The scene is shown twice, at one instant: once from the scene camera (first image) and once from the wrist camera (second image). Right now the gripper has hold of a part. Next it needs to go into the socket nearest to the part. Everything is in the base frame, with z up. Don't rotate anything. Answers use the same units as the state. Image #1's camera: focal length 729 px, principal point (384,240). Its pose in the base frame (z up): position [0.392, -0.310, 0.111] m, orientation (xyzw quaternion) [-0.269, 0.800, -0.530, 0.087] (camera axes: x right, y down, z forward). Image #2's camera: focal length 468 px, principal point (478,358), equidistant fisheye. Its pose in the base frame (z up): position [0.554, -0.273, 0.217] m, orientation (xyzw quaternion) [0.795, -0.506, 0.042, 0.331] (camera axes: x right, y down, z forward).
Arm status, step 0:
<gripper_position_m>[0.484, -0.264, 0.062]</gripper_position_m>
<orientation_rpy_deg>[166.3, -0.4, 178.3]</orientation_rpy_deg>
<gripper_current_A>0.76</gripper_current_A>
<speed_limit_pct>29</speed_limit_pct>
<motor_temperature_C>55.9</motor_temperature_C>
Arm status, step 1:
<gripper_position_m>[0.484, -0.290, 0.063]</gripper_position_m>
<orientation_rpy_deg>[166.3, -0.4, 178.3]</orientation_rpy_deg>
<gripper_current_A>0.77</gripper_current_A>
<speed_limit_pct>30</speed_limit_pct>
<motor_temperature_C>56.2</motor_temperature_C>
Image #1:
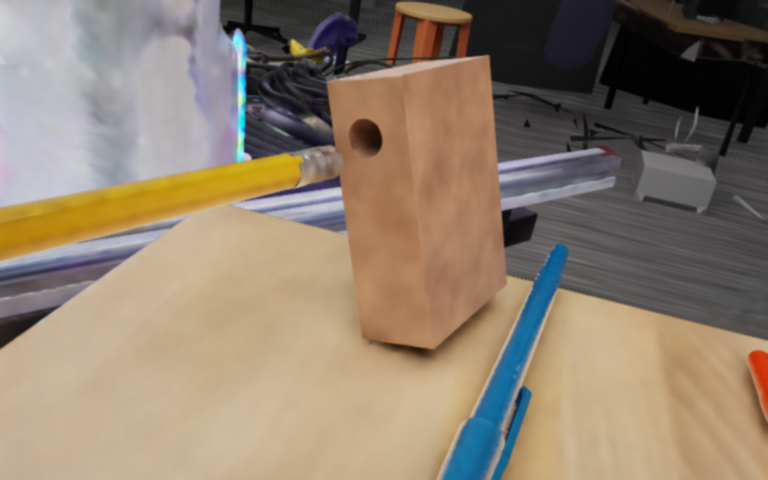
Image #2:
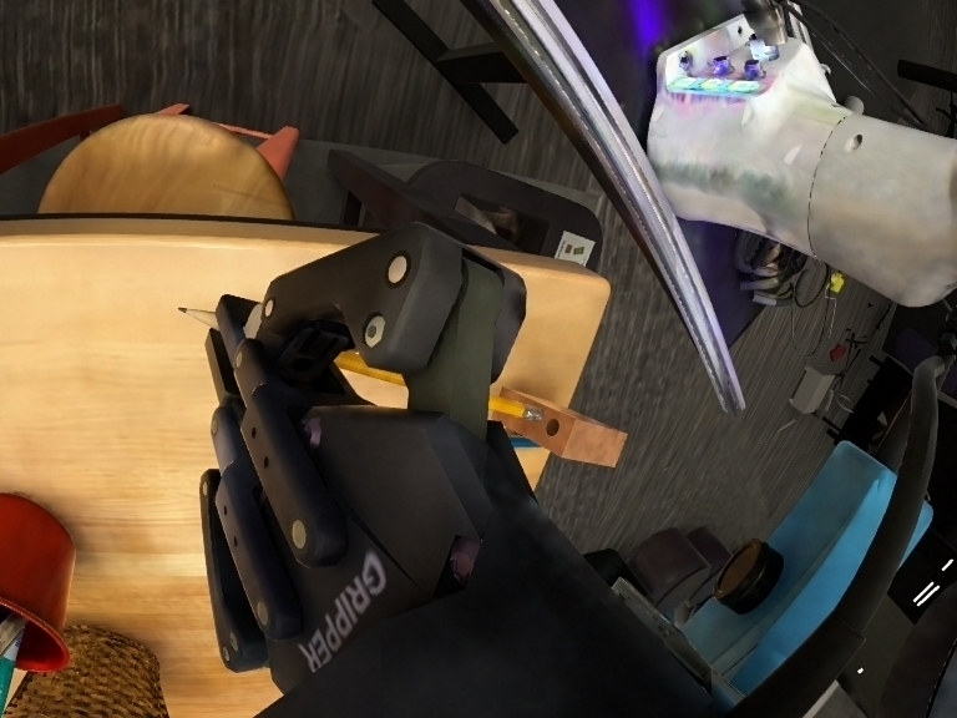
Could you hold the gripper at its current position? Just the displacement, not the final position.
[0.000, 0.000, 0.000]

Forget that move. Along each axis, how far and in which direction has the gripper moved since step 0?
[0.000, -0.026, 0.001]

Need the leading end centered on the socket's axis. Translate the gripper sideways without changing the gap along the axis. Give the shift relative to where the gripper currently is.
[-0.003, 0.000, 0.005]
